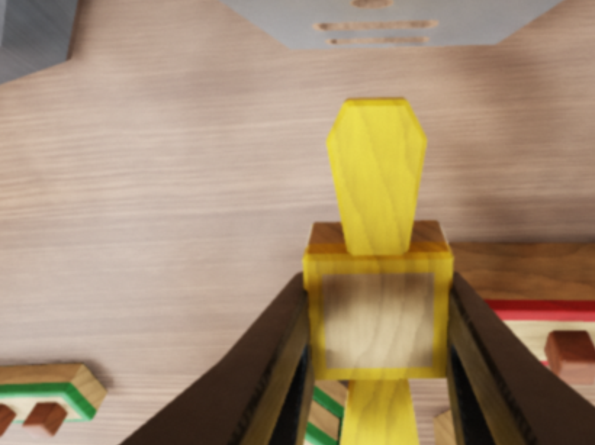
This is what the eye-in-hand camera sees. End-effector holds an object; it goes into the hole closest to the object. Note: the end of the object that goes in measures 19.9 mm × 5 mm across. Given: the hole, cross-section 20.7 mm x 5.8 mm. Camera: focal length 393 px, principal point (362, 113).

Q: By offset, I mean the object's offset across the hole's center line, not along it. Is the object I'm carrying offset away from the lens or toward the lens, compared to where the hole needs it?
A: It's offset away from the lens.
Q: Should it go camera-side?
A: Yes.
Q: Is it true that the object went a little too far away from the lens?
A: Yes
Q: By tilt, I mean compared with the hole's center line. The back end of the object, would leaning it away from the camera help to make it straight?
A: No
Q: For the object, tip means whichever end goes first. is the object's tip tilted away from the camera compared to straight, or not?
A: no
